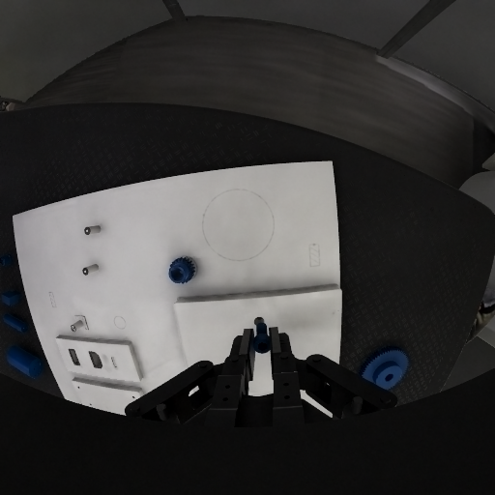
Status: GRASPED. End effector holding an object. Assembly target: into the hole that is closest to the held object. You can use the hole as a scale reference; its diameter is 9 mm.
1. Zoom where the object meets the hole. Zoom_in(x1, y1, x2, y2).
zoom_in(210, 280, 310, 380)
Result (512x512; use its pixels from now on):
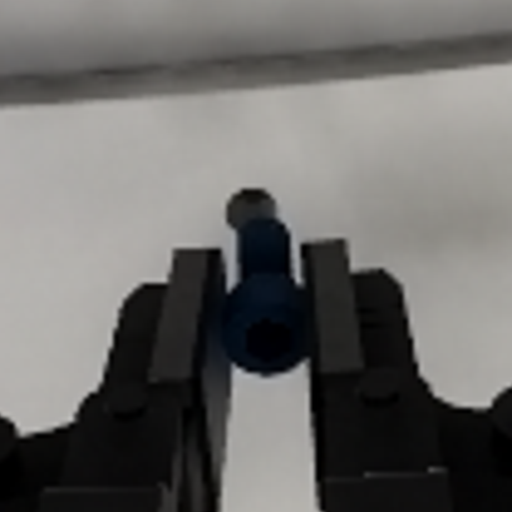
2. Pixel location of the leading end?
(263, 236)
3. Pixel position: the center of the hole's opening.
(251, 212)
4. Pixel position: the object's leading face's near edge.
(263, 214)
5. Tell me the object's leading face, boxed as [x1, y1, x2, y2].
[237, 214, 289, 259]
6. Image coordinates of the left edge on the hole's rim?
(225, 213)
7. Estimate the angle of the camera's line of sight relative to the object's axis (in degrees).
31
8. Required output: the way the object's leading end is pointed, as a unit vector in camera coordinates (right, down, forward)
[0.03, -0.22, 0.97]
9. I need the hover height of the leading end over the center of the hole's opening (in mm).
18
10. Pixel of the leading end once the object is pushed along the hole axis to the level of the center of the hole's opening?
(262, 191)
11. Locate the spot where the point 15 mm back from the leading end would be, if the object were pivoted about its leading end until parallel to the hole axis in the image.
(265, 281)
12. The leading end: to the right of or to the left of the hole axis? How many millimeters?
2 mm right
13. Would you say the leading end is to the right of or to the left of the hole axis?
right
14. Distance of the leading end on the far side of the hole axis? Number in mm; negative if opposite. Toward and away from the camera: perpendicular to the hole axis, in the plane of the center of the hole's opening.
-4
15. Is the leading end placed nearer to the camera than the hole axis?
yes
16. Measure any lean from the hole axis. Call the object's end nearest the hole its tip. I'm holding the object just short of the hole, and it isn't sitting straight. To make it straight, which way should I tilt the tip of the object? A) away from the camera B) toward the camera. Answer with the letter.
A
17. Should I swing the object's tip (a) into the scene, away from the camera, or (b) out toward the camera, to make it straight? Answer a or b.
a
